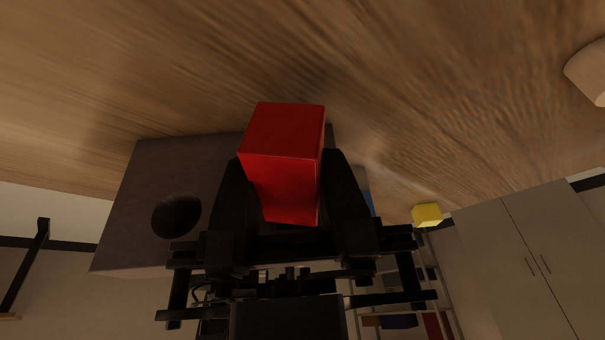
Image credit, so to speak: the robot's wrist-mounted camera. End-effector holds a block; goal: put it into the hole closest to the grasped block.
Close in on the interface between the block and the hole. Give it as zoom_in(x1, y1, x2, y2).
zoom_in(240, 120, 400, 280)
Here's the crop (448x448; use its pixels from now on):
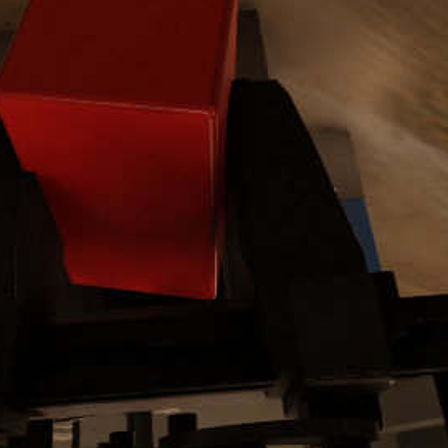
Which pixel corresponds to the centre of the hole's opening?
x=154, y=236
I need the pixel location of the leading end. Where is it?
x=153, y=227
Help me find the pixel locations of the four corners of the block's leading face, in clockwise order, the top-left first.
x=100, y=162, x=230, y=175, x=215, y=303, x=68, y=284
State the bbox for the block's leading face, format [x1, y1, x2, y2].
[68, 162, 230, 303]
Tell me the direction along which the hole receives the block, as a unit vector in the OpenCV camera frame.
[0.05, 0.51, 0.86]
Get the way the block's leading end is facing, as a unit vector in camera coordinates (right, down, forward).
[0.05, 0.59, 0.81]
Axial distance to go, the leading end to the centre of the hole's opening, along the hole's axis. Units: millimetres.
6.0 mm
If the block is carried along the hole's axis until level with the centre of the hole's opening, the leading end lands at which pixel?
x=155, y=238
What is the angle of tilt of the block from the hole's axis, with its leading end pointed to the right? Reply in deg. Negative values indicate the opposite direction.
-1
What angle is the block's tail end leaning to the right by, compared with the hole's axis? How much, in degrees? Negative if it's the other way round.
1
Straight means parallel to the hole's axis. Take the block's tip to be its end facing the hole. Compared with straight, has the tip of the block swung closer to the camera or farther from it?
closer
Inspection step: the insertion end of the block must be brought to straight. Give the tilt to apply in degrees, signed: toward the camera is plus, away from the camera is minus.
-5°
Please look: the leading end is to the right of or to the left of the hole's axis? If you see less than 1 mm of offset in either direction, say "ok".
ok
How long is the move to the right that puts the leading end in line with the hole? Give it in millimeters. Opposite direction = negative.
-0.2
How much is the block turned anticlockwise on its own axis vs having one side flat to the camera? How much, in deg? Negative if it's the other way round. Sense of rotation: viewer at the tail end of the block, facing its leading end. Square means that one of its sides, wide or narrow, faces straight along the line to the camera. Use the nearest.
-17
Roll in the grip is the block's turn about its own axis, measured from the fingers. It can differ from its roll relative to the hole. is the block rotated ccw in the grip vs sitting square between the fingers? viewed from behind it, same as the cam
no
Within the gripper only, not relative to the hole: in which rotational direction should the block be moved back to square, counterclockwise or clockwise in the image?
Counterclockwise
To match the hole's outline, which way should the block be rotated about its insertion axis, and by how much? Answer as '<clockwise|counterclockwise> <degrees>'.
counterclockwise 12
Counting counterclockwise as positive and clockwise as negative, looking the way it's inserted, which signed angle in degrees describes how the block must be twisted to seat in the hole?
12°
